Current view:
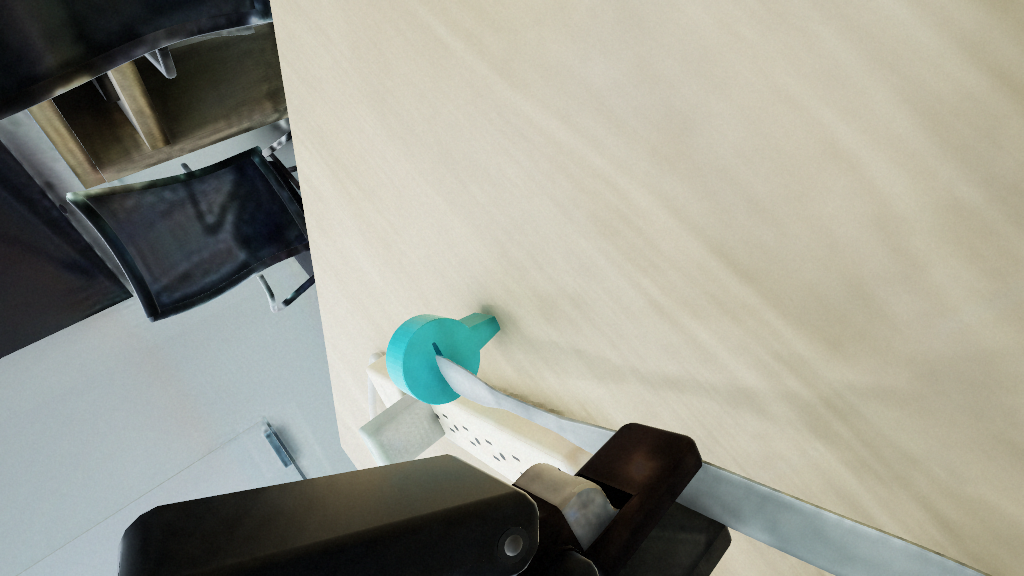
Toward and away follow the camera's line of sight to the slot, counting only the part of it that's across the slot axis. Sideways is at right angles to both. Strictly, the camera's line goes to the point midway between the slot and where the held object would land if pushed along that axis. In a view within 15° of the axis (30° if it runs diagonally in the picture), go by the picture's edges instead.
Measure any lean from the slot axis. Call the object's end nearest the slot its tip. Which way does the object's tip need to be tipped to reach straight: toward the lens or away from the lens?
Toward the lens, by 3.6°.
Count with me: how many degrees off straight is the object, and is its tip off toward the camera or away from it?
3.6 degrees, away from the camera.
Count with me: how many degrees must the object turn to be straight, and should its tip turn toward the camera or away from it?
3.6 degrees, toward the camera.
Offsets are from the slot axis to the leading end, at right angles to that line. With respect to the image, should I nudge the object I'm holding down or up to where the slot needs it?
up
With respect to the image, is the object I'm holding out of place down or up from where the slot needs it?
down
